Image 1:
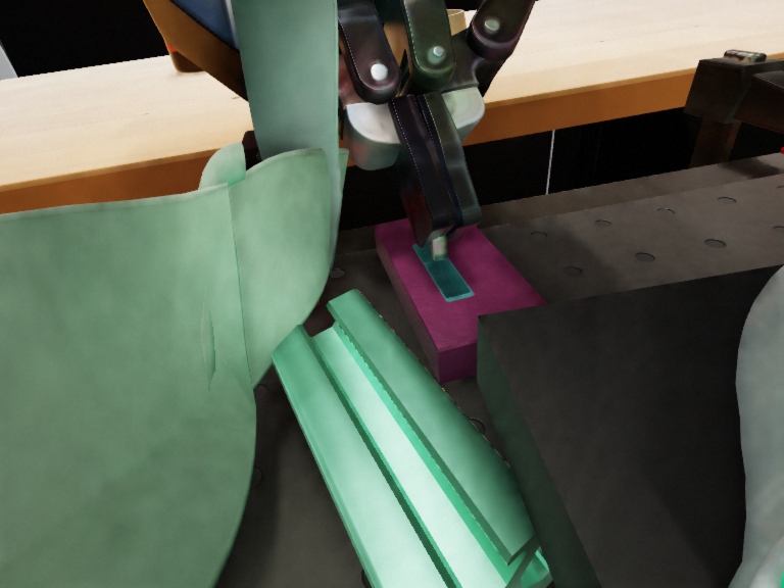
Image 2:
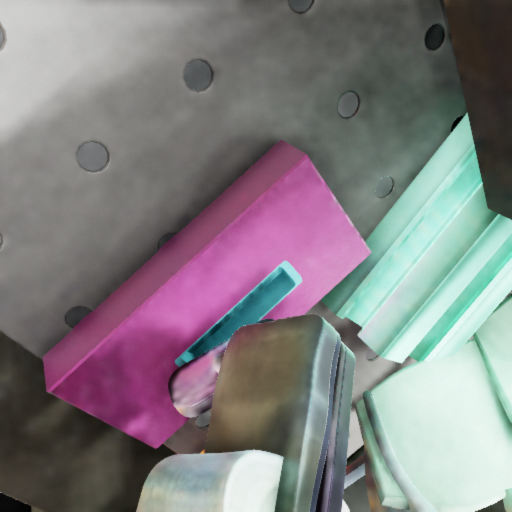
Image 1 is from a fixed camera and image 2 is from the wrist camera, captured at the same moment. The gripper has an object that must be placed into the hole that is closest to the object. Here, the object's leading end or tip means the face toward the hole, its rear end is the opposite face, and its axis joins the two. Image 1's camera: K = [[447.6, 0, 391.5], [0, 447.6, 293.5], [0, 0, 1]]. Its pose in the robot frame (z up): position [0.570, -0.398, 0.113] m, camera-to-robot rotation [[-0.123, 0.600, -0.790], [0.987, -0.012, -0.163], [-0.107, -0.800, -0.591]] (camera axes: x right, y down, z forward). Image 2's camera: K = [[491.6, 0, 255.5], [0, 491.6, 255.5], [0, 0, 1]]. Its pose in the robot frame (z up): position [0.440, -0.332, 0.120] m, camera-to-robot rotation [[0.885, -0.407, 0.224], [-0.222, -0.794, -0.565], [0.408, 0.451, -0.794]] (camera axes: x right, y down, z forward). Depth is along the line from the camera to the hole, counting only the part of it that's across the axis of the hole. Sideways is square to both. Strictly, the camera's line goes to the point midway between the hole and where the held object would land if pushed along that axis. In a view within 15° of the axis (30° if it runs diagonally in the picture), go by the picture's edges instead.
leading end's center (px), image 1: (436, 245)
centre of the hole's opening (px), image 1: (440, 267)
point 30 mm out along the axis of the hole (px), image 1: (435, 174)
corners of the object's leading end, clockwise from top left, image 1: (425, 229), (437, 228), (448, 262), (433, 264)
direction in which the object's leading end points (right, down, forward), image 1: [0.11, 0.85, 0.52]
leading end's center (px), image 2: (222, 348)
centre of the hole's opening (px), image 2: (239, 320)
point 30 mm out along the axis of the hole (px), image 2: (304, 413)
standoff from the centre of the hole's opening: 4.3 mm
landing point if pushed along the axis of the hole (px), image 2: (215, 337)
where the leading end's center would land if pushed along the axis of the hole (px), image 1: (436, 256)
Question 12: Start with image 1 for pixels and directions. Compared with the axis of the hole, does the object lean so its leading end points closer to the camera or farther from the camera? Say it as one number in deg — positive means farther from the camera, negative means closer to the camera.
-4.7
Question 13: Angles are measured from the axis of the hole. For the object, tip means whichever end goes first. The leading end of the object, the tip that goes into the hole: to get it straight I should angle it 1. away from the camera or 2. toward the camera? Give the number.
1
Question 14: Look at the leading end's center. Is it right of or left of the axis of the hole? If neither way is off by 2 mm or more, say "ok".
ok
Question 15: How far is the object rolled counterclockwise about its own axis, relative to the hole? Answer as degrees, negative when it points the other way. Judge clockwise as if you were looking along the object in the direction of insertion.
-12.3
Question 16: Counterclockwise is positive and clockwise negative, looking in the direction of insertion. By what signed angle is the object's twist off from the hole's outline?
-12.3°
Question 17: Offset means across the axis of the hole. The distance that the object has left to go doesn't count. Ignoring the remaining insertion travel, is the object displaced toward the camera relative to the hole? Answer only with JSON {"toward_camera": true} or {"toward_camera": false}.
{"toward_camera": false}
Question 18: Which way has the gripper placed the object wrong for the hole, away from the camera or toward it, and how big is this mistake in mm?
Away from the camera, 6.6 mm.
